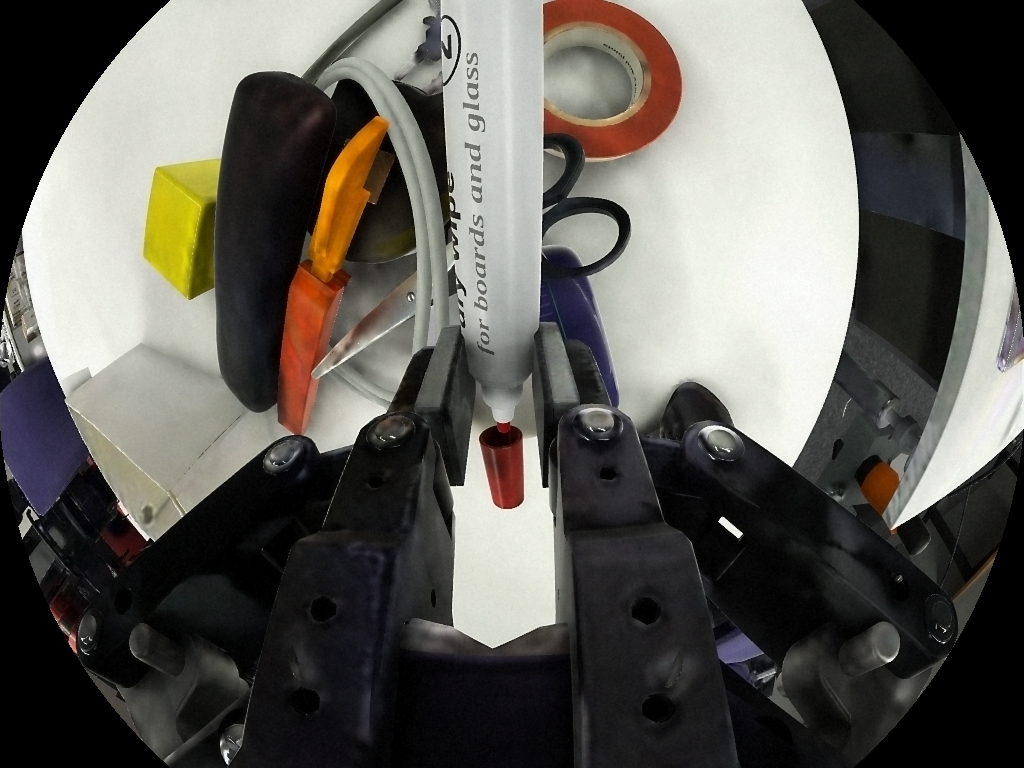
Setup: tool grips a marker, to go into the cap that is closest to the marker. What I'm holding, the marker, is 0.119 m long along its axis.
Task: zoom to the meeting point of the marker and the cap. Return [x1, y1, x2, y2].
[440, 310, 650, 520]
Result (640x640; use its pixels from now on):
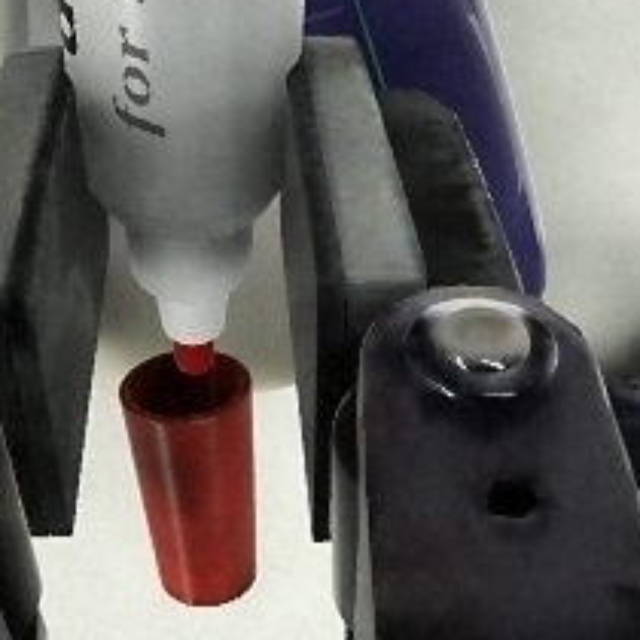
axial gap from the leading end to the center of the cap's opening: 7 mm
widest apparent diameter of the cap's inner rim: 113 px
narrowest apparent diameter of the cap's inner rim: 61 px
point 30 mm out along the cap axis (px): (155, 125)

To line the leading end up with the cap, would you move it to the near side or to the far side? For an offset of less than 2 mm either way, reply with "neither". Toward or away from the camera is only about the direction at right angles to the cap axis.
far side

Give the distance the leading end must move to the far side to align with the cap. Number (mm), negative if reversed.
7

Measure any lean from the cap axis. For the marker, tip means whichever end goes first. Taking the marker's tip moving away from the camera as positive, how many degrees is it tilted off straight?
15°

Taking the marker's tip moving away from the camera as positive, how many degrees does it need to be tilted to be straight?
-15°
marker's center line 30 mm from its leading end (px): (185, 119)

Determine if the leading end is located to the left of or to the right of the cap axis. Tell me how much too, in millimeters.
right, 1 mm

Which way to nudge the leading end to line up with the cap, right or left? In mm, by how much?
left, 1 mm
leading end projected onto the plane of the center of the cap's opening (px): (201, 419)
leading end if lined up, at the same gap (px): (178, 331)
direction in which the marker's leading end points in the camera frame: [0.01, 0.77, 0.64]

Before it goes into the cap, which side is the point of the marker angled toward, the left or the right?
It's angled toward the left.

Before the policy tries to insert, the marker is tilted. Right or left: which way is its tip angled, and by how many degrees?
Left, 3 degrees
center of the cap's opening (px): (185, 382)
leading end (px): (194, 366)
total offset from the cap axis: 8 mm
